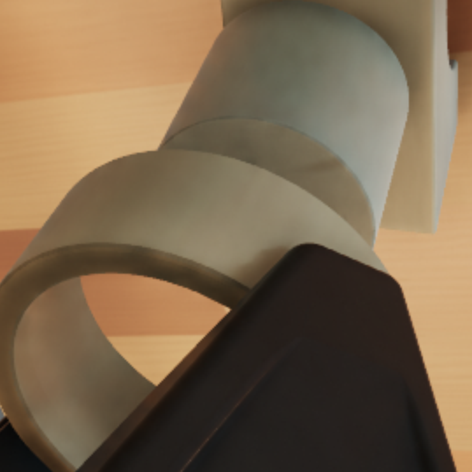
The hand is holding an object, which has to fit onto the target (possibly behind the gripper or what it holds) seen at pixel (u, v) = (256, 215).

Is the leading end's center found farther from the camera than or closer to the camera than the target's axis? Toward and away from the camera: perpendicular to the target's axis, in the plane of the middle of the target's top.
Closer
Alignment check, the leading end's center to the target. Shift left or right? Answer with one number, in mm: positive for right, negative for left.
0
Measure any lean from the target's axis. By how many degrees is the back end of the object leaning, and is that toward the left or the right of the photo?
5°, toward the left.
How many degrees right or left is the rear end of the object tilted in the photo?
5° left.
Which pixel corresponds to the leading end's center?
(221, 307)
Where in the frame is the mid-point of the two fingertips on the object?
(190, 344)
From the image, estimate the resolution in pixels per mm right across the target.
8.3
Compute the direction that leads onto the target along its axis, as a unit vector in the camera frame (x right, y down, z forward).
[0.31, -0.50, 0.81]
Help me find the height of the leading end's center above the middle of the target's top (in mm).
22 mm
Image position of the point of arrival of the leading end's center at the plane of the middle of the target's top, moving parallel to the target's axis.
(270, 182)
